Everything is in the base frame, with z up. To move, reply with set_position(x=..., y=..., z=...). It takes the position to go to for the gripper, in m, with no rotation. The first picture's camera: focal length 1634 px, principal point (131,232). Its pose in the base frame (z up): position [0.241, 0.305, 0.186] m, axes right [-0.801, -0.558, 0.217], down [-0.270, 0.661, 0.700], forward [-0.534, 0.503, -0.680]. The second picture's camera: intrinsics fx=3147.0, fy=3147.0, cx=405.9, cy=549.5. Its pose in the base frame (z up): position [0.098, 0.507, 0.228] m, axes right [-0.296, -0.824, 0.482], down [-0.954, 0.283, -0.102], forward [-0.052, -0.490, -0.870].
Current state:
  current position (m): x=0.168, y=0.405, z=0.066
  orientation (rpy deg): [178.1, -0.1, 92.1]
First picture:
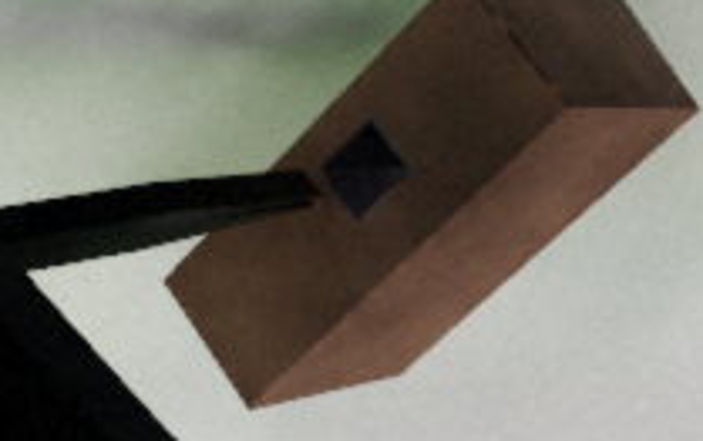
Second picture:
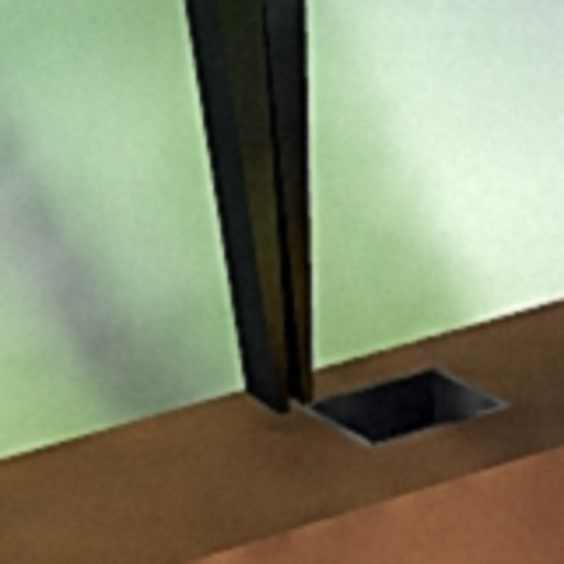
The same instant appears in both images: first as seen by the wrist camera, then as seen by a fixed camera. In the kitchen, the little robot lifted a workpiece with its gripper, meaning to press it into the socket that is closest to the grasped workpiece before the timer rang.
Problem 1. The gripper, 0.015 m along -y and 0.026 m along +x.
set_position(x=0.194, y=0.390, z=0.066)
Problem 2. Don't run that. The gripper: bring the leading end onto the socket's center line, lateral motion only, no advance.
set_position(x=0.166, y=0.397, z=0.069)
